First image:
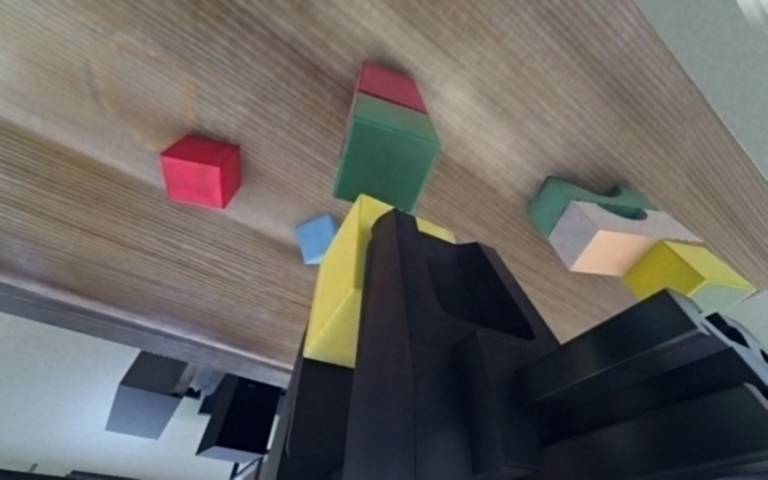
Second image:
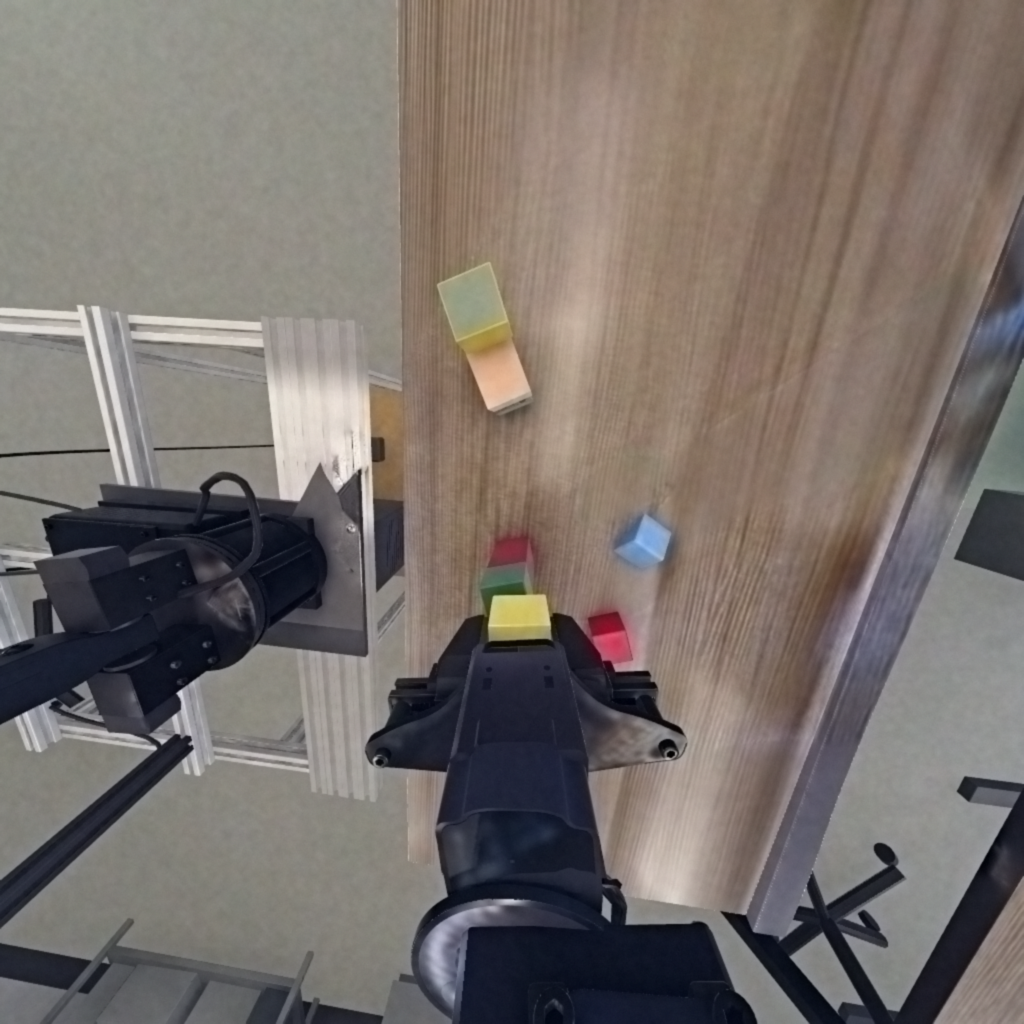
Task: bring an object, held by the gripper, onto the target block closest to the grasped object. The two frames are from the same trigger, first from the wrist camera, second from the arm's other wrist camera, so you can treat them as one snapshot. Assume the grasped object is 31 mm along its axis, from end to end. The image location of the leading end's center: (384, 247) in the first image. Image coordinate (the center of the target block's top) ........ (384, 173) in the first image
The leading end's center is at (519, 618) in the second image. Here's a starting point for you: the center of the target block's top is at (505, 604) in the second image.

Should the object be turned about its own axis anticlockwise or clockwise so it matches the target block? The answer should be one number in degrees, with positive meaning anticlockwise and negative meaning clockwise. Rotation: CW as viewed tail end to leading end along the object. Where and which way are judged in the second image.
11
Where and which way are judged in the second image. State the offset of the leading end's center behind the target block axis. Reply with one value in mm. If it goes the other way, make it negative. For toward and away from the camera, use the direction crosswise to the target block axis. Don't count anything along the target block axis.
-7
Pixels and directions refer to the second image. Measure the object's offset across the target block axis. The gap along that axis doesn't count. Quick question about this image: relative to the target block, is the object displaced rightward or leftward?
It's displaced rightward.
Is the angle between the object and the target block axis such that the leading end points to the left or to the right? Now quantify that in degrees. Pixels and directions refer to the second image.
3 degrees left
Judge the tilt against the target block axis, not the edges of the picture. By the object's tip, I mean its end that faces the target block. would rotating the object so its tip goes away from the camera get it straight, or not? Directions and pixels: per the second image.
no
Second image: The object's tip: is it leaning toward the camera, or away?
away
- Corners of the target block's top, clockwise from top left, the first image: (351, 115), (443, 144), (410, 219), (331, 199)
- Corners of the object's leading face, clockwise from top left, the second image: (492, 595), (545, 593), (546, 641), (495, 642)
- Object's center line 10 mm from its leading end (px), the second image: (520, 628)
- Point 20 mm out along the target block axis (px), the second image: (502, 622)
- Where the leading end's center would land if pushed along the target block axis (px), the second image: (522, 597)
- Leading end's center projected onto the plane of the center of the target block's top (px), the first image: (383, 203)
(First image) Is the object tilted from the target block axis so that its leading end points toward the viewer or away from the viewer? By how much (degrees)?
4 degrees toward
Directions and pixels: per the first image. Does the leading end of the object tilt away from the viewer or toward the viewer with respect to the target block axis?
Toward
